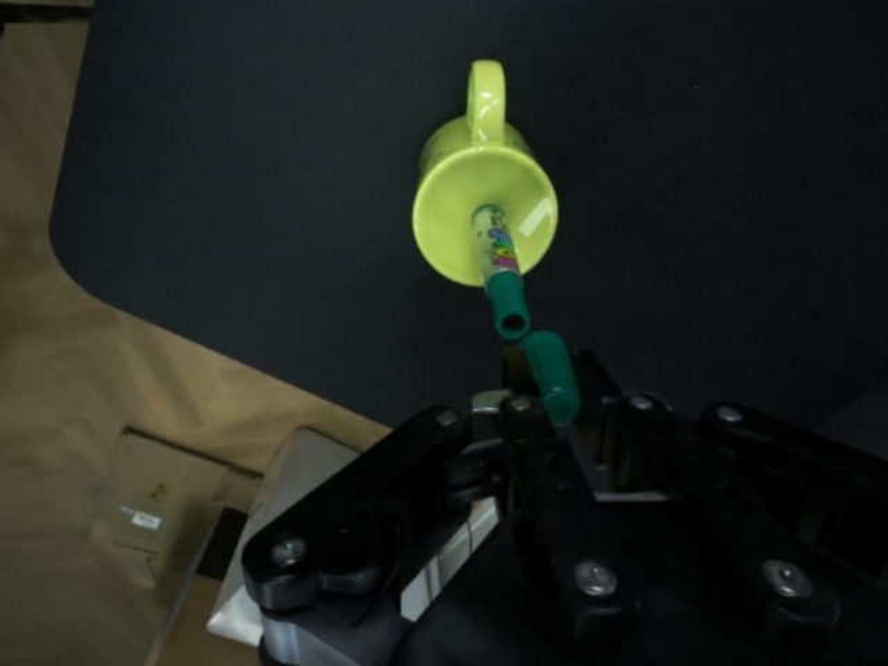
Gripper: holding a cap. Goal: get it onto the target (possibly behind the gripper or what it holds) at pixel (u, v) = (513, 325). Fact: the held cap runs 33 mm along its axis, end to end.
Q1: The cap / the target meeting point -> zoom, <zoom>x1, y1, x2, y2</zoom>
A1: <zoom>450, 290, 630, 470</zoom>
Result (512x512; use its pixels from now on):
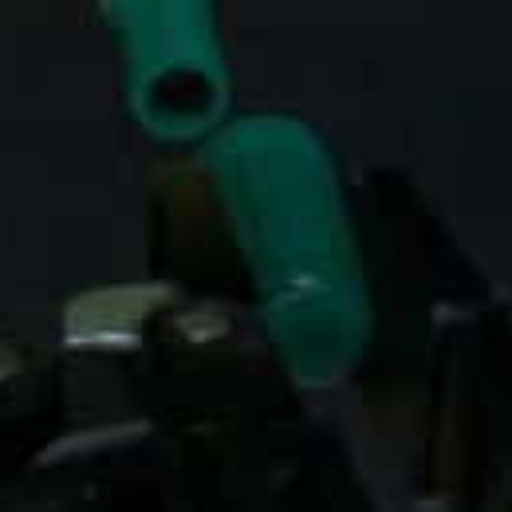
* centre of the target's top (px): (180, 99)
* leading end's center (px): (258, 177)
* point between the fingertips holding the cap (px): (265, 249)
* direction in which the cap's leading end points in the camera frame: [0.02, -0.47, 0.88]
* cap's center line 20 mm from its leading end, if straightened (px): (288, 279)
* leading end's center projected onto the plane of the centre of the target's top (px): (236, 104)
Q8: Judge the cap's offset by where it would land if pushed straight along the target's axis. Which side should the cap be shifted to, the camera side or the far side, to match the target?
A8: The camera side, 2.9 mm.
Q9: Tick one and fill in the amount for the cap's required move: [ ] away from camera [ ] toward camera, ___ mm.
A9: Toward camera, 2.9 mm
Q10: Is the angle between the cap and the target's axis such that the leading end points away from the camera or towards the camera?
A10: away
